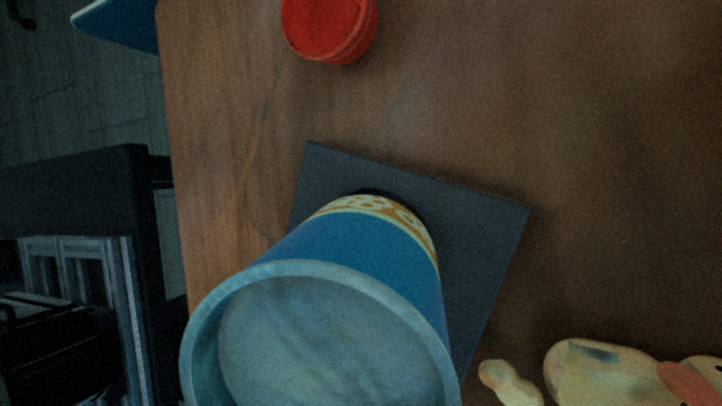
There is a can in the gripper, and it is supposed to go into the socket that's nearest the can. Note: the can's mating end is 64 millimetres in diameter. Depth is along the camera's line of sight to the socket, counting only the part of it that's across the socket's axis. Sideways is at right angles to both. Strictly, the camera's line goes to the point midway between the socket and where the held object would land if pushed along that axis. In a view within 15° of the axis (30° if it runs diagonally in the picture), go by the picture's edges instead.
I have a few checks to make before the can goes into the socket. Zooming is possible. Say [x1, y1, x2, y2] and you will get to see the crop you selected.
[160, 6, 560, 406]
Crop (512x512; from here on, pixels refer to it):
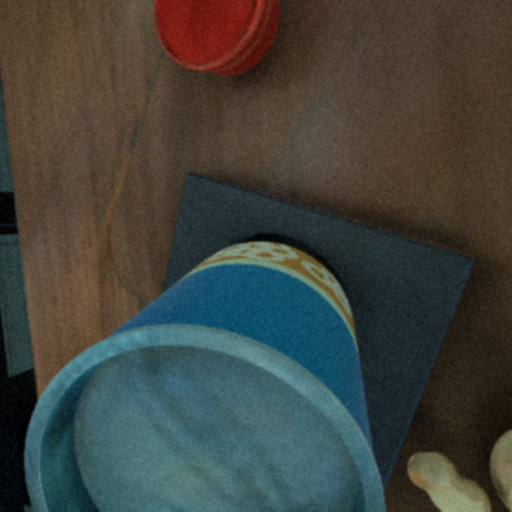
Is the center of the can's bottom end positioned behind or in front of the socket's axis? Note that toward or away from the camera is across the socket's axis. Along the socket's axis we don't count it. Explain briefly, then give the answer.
Leading end at [262, 329], socket at [267, 317]
Gap along the axis ≈ 9.8 mm
Pushed straight in, it lands at [273, 322]
Its miss has a component of 2.4 px toward the viewer
Scale that way ≈ 2.33 px/mm
Offset = 2.4 / 2.33 = 1.0 mm
Final answer: In front
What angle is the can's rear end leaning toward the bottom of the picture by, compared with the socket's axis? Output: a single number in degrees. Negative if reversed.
14
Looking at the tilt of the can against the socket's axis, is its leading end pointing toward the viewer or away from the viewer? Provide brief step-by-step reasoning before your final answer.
Leading end at [262, 329]
50 mm back along its center line: [229, 410]
If it were straight, that would be at [178, 382]
The difference has a component of 25.1 px toward the viewer
At about 3.23 px/mm, that's 25.1 / 3.23 = 7.8 mm
Its rear end leans asin(7.8 / 50) = 9° that way, so its leading end points away from the viewer
Final answer: Away
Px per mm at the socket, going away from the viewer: 2.3
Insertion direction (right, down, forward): [0.43, -0.09, 0.90]
